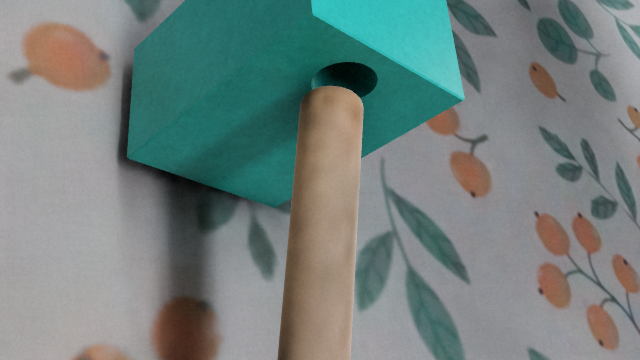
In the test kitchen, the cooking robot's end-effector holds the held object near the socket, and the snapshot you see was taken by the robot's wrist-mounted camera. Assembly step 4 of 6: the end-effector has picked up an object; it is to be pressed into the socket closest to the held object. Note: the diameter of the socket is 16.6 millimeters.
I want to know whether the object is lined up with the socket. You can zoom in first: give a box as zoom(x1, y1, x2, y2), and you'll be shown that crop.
zoom(190, 0, 470, 280)
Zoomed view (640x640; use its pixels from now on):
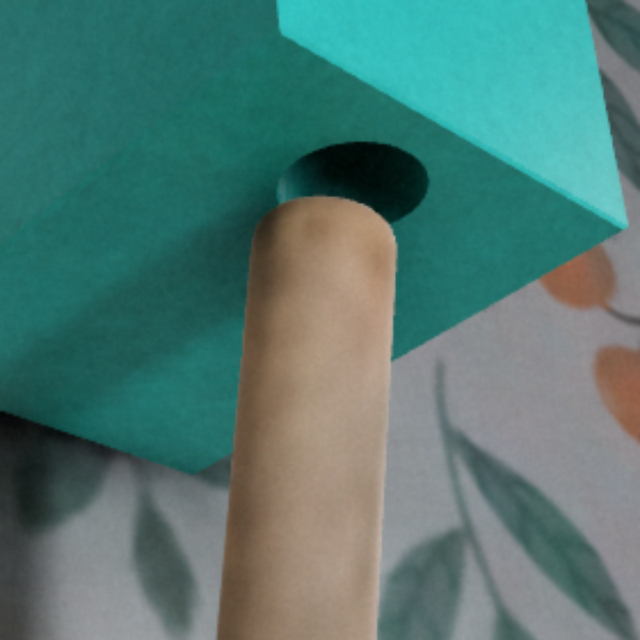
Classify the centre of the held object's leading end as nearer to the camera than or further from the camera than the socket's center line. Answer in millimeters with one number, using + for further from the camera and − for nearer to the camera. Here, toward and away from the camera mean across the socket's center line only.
+1.9
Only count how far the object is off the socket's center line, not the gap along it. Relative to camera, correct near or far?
Near
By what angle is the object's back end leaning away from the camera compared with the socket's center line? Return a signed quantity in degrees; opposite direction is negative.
+6
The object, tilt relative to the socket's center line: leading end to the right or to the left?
Right
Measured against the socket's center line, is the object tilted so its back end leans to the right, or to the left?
Left
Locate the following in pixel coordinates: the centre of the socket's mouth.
[352, 188]
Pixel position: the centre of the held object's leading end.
[326, 211]
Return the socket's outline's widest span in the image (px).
153
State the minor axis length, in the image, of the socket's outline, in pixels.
90
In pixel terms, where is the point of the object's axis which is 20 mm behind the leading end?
[314, 378]
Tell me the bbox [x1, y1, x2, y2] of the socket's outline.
[277, 141, 429, 232]
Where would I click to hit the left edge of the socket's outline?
[276, 196]
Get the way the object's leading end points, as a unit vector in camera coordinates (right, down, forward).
[0.07, -0.92, 0.38]
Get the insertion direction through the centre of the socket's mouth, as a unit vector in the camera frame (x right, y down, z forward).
[-0.06, -0.88, 0.48]
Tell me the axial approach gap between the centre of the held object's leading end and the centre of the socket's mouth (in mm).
1.3
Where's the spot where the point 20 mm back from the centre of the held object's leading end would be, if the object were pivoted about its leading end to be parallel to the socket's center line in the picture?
[340, 369]
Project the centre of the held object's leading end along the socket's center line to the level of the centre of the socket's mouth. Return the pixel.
[325, 202]
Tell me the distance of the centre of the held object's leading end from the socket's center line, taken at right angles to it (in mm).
3.6
